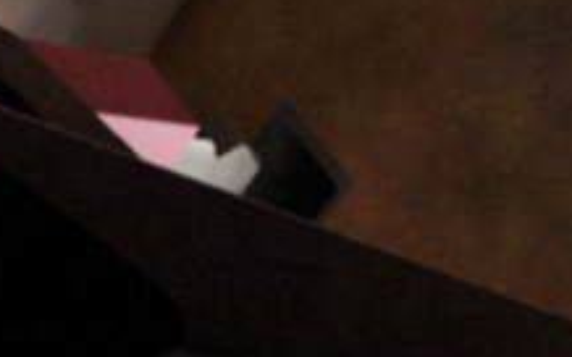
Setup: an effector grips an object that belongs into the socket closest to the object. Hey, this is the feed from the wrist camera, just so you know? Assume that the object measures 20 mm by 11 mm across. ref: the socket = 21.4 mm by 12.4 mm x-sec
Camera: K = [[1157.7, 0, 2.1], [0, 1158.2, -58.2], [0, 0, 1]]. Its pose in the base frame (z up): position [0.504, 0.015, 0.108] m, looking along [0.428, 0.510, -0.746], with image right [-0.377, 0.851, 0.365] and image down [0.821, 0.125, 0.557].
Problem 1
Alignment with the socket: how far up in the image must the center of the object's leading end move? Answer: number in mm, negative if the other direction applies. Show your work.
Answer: Leading end at (233, 176), socket at (261, 214)
Gap along the axis ≈ 12.6 mm
Pushed straight in, it lands at (307, 185)
Its miss has a component of 34.4 px up in the image
Scale that way ≈ 8.39 px/mm
Offset = 34.4 / 8.39 = 4.1 mm
=> -4.1

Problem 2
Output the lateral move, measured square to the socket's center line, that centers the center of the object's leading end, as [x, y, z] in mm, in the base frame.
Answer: [7.6, -0.7, -2.7]

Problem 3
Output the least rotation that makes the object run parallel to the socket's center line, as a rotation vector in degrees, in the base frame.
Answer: [1, 0, 0]

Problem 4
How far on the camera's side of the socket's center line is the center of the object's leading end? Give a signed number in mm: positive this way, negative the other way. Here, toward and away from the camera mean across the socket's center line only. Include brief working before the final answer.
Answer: Leading end at (233, 176), socket at (261, 214)
Gap along the axis ≈ 12.6 mm
Pushed straight in, it lands at (307, 185)
Its miss has a component of 44.9 px closer to the camera
Scale that way ≈ 6.36 px/mm
Offset = 44.9 / 6.36 = 7.1 mm
=> 7.1

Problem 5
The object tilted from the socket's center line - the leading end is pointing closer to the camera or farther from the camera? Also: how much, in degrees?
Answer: farther, 1°

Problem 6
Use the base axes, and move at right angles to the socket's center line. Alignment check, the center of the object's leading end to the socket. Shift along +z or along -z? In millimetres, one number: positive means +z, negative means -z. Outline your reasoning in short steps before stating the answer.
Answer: Move down in the image ≈ 4.1 mm, along [0.76, -0.07, 0.65]
Move farther from the camera ≈ 7.1 mm, along [0.64, -0.06, -0.76]
z: 4.1 × 0.65 + 7.1 × -0.76 = -2.7 mm
=> -2.7
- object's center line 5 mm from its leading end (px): (202, 173)
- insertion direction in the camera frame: [0.81, 0.20, 0.55]
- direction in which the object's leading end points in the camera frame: [0.81, 0.19, 0.56]
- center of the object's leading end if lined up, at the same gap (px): (187, 207)
